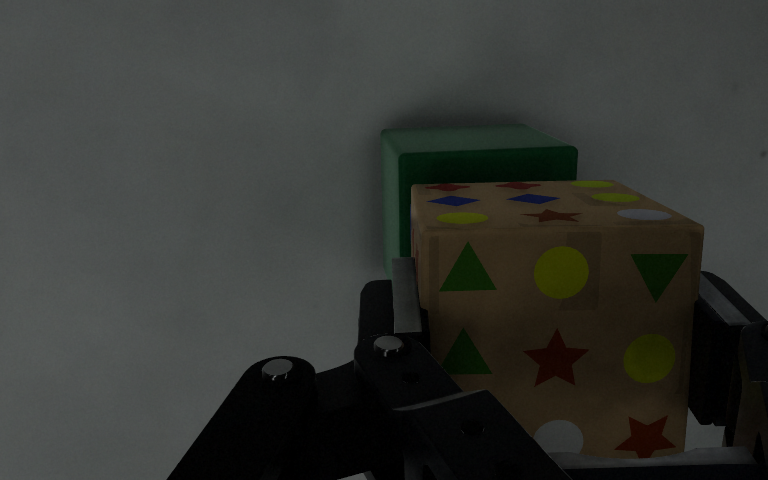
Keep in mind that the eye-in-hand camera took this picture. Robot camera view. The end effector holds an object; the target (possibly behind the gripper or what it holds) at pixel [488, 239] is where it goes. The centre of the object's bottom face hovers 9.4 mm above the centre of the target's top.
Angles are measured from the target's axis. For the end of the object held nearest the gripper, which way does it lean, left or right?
left
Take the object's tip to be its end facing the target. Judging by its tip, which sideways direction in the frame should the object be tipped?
Left
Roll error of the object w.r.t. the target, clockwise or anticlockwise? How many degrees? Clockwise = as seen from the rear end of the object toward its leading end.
clockwise, 1 deg
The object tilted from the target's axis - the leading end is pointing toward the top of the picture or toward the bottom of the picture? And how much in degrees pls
down, 3 deg
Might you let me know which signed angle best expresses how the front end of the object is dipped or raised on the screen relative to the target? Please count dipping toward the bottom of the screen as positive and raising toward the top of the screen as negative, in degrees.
+3°
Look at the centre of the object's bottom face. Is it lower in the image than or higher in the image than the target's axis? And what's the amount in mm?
lower, 8.5 mm
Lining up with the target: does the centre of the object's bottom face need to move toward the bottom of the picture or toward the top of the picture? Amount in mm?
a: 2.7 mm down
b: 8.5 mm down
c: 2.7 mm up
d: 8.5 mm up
d
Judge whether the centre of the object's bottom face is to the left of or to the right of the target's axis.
right
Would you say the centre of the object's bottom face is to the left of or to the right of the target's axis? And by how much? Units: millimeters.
right, 3.7 mm
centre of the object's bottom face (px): [509, 279]
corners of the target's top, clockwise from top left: [399, 154], [580, 146], [570, 316], [401, 327]
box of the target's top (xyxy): [399, 146, 580, 327]
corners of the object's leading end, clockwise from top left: [410, 182], [614, 178], [602, 370], [411, 373]
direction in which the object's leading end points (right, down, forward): [0.00, -0.24, 0.97]
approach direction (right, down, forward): [-0.11, -0.29, 0.95]
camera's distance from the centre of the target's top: 19.8 cm
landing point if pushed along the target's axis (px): [500, 267]
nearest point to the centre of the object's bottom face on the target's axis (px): [497, 249]
